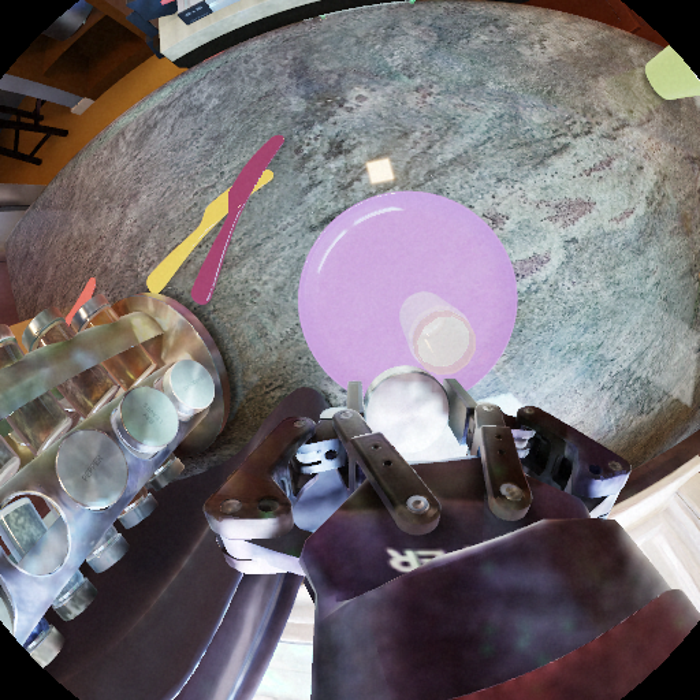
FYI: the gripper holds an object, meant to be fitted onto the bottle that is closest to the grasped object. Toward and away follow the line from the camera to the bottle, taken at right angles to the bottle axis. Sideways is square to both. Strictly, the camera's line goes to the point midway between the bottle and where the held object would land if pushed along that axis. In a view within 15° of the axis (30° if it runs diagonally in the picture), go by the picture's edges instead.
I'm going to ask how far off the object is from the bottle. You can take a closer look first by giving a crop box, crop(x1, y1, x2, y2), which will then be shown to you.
crop(270, 250, 510, 490)
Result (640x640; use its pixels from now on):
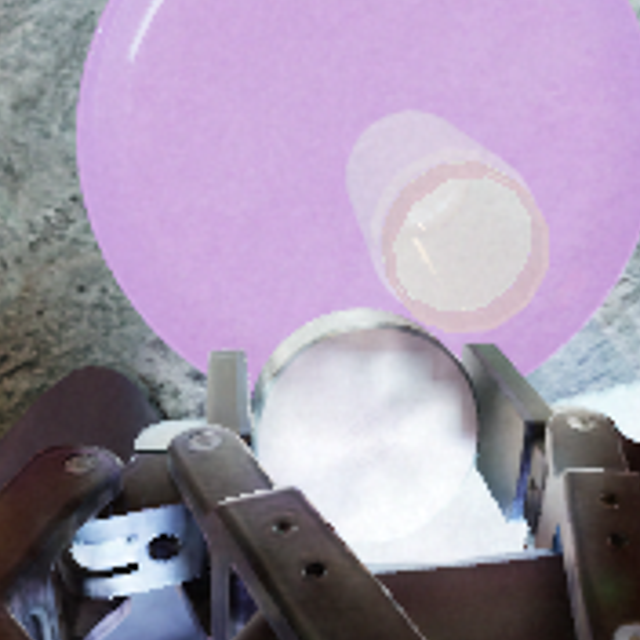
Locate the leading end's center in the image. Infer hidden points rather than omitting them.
(358, 416)
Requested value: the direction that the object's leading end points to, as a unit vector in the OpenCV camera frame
[0.01, -0.13, 0.99]
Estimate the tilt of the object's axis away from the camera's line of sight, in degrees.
20°
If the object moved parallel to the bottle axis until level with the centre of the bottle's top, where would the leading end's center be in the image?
(348, 361)
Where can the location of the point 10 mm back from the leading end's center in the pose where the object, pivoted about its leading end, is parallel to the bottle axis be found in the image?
(362, 441)
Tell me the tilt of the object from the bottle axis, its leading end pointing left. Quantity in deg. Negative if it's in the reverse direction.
8
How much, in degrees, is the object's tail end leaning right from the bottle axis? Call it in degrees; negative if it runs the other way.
8
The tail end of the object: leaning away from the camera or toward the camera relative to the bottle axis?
Toward
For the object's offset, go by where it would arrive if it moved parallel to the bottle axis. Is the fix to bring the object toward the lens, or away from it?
Toward the lens, 12.3 mm.
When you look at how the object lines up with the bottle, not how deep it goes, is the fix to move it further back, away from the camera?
No
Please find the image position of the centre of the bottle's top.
(470, 254)
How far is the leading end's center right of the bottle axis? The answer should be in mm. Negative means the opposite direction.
-35.3
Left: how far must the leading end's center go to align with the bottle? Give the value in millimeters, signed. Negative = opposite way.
-35.3
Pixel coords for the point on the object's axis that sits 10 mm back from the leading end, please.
(366, 432)
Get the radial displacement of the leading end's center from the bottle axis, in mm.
37.4 mm
